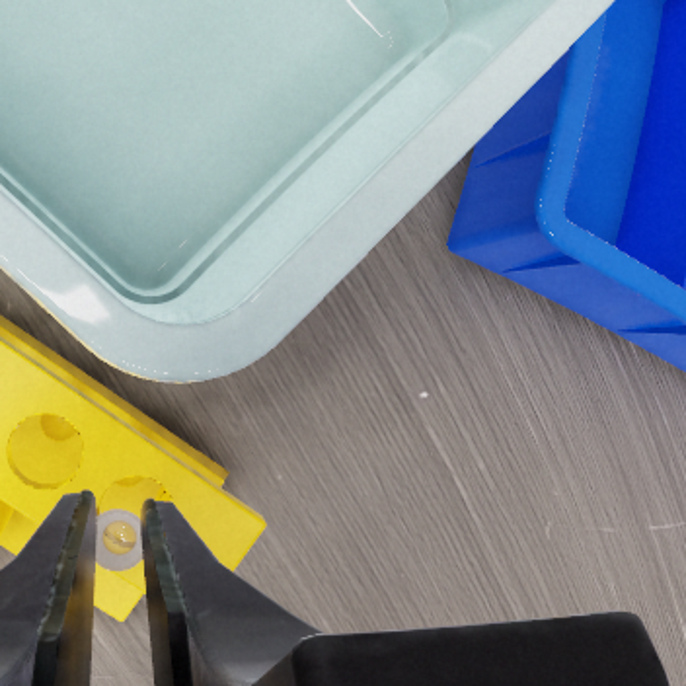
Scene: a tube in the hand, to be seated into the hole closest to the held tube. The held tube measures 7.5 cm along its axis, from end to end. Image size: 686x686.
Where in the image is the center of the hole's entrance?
[136, 513]
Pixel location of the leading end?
[119, 537]
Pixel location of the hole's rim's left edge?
[99, 513]
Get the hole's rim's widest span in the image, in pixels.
75
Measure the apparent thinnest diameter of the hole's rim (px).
72
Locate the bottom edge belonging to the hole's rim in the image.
[136, 548]
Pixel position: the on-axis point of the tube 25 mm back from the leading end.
[119, 538]
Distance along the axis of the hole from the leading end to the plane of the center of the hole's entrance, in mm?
Can't tell exactly when looking along the axis: roughly 0 to 18 mm. A look from the side would settle it.
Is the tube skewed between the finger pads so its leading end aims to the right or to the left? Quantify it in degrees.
0.1 deg left
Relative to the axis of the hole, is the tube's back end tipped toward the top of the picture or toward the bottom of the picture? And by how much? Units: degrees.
14.7 deg up
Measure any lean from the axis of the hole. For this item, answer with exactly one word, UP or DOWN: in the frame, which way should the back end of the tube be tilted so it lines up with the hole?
DOWN
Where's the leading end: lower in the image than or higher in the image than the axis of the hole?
Lower
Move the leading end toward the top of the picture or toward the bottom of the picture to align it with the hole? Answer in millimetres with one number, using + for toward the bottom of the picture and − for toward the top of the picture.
-7
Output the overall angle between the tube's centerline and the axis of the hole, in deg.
14.8
